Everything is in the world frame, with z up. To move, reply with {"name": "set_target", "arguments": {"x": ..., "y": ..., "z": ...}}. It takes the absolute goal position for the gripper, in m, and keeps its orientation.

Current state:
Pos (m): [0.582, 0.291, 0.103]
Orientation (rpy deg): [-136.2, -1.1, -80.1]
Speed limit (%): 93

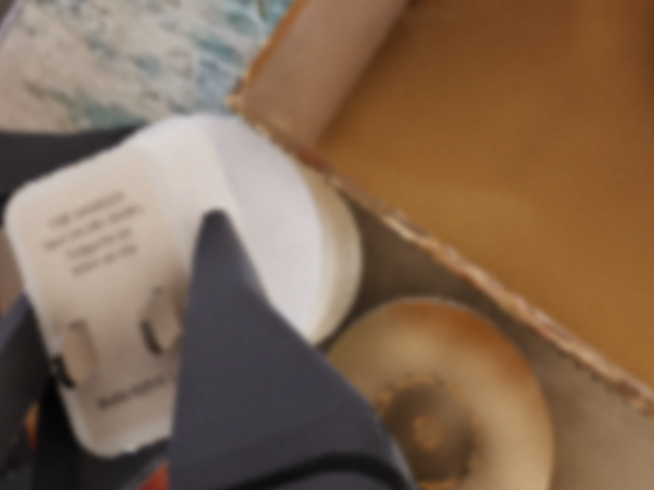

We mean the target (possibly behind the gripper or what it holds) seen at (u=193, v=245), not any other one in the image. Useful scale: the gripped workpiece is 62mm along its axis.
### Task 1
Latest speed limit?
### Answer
93%
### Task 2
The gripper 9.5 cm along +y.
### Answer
{"name": "set_target", "arguments": {"x": 0.582, "y": 0.386, "z": 0.103}}
